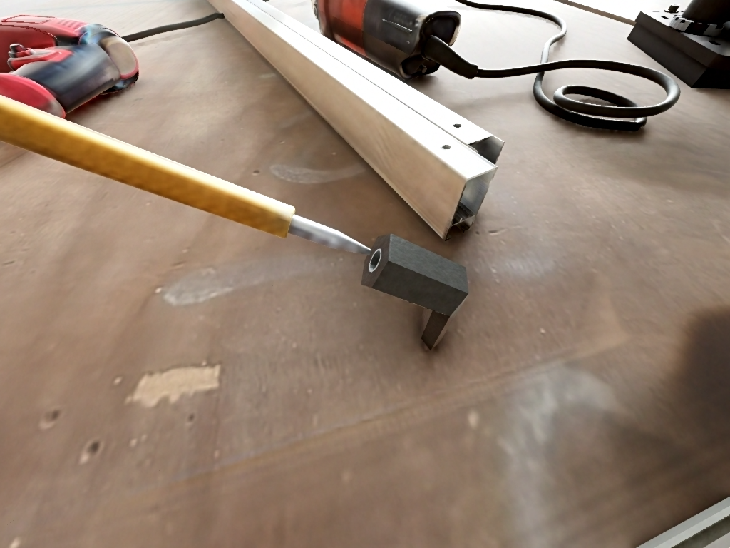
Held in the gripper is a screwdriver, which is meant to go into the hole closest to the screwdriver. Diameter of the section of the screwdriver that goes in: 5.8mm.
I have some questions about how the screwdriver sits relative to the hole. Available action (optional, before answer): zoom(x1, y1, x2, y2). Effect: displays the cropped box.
zoom(250, 160, 400, 310)
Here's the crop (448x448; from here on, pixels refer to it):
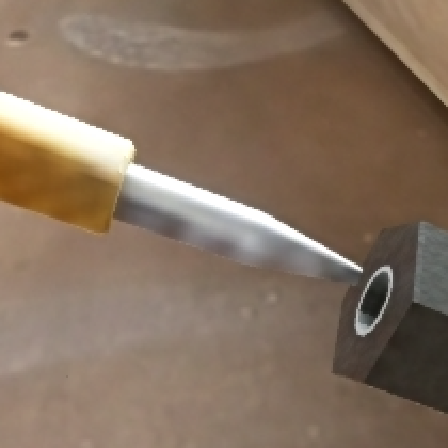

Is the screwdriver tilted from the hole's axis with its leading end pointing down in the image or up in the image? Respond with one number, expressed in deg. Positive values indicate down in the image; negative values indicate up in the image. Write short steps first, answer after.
Leading end at [358, 276]
30 mm back along its center line: [76, 174]
If it were straight, that would be at [79, 161]
The difference has a component of 12.8 px down in the image
At about 10.52 px/mm, that's 12.8 / 10.52 = 1.2 mm
Its back end leans asin(1.2 / 30) = 2° that way, so its leading end points up in the image
=> -2

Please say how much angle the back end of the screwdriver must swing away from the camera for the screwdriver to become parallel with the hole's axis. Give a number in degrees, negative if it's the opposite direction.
-4

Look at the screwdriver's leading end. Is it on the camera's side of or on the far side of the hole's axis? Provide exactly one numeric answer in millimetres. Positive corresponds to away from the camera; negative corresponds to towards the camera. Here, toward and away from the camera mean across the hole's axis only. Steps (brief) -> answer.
Leading end at [358, 276], hole at [373, 300]
Gap along the axis ≈ 2.3 mm
Pushed straight in, it lands at [376, 284]
Its miss has a component of 3.1 px away from the camera
Scale that way ≈ 3.24 px/mm
Offset = 3.1 / 3.24 = 1.0 mm
=> 1.0
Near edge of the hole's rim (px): [384, 305]
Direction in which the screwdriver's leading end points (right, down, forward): [0.91, 0.31, 0.27]
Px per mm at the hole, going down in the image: 9.3
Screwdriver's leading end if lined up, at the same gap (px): [354, 293]
